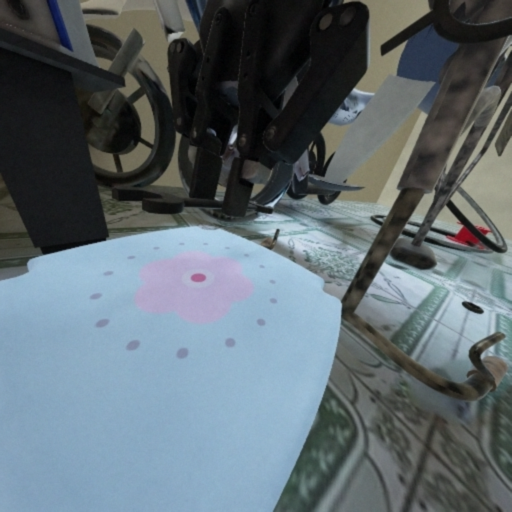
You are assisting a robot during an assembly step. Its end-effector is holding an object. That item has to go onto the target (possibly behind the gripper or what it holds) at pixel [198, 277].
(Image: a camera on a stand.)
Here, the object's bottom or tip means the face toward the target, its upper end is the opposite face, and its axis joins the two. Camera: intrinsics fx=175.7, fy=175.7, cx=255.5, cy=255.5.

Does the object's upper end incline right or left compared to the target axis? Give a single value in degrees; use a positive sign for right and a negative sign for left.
5
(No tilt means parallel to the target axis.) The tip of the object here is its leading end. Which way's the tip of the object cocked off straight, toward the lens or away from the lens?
Toward
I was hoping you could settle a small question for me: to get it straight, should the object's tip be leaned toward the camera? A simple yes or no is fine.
No
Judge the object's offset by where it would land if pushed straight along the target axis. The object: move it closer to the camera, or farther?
Closer
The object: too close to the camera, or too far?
Too far
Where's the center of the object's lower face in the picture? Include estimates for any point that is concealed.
(220, 208)
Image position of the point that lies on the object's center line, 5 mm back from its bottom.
(221, 201)
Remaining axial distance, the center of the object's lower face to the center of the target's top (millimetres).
49.4 mm
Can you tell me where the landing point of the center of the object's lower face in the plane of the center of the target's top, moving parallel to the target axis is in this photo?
(216, 259)
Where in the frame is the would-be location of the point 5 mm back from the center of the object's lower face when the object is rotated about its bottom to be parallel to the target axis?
(221, 201)
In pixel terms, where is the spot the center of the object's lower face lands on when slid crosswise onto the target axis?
(200, 217)
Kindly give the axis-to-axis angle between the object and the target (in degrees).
7 deg
